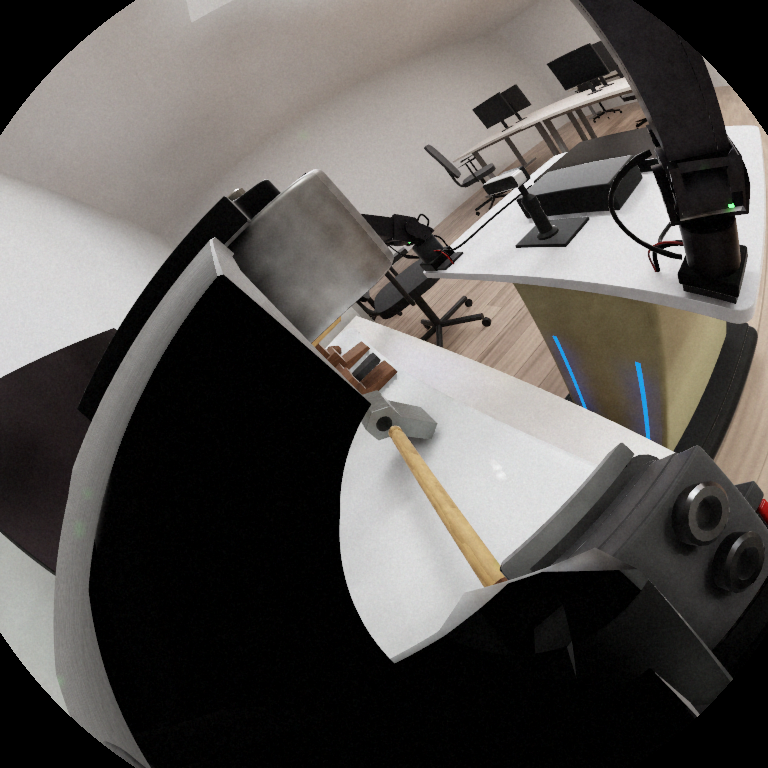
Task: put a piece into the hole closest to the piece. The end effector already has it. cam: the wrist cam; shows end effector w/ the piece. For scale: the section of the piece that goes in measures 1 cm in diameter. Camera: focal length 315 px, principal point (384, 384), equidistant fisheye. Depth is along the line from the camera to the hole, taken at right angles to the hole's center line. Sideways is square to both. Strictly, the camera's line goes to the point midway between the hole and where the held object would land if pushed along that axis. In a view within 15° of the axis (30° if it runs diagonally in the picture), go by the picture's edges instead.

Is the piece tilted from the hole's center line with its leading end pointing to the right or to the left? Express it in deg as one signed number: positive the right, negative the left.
1.1

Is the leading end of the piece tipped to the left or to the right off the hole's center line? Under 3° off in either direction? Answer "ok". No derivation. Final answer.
ok

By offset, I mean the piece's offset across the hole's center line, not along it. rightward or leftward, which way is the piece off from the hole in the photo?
rightward

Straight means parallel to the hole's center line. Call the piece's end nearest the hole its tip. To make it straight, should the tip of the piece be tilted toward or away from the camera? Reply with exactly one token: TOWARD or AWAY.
TOWARD

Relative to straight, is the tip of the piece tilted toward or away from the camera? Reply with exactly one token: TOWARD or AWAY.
AWAY

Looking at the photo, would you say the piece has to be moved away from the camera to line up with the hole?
No

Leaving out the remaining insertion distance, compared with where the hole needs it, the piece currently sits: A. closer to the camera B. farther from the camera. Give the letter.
B

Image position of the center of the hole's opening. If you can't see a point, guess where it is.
(384, 423)

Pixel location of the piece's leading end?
(393, 429)

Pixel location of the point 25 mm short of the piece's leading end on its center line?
(403, 444)

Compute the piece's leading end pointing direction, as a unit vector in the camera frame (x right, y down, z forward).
[-0.24, -0.28, 0.93]

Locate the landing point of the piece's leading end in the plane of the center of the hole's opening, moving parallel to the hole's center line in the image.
(390, 426)

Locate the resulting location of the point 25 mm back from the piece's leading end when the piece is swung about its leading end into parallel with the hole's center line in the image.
(405, 445)
